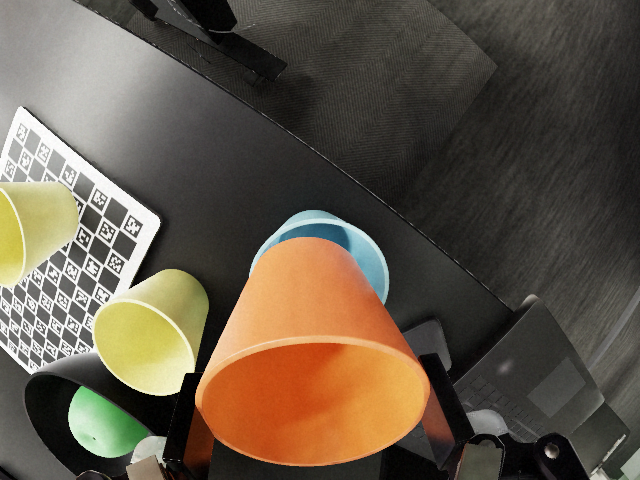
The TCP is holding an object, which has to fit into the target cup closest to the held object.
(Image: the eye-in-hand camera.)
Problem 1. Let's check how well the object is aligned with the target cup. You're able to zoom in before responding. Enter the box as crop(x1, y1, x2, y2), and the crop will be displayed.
crop(60, 110, 430, 480)
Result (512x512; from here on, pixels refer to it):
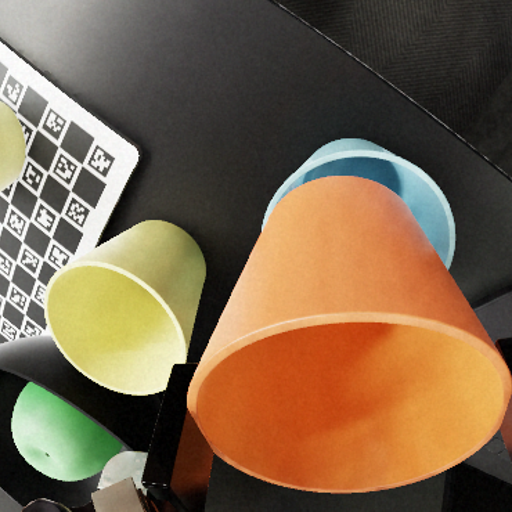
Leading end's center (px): (341, 243)
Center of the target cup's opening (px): (359, 247)
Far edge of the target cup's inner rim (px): (366, 323)
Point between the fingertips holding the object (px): (346, 352)
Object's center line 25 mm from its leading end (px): (343, 285)
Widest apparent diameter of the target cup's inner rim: 183 px
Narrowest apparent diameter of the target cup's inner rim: 166 px
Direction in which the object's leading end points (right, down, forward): [-0.07, -0.44, 0.90]
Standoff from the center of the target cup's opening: 7 mm
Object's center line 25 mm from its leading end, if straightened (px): (342, 274)
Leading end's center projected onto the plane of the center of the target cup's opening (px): (340, 236)
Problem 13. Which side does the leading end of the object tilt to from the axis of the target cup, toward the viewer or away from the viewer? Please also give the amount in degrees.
10° toward
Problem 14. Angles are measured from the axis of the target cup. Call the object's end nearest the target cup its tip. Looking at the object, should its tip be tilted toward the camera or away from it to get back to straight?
away
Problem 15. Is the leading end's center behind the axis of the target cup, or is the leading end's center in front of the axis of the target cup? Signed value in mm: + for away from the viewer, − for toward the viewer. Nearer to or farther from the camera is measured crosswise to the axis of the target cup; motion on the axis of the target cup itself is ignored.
-5
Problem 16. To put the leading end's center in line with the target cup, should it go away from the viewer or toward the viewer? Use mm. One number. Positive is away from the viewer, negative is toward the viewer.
5
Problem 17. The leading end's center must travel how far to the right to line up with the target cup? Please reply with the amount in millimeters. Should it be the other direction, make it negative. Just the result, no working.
7
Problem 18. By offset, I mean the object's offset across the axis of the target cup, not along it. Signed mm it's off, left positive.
7 mm
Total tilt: 10°
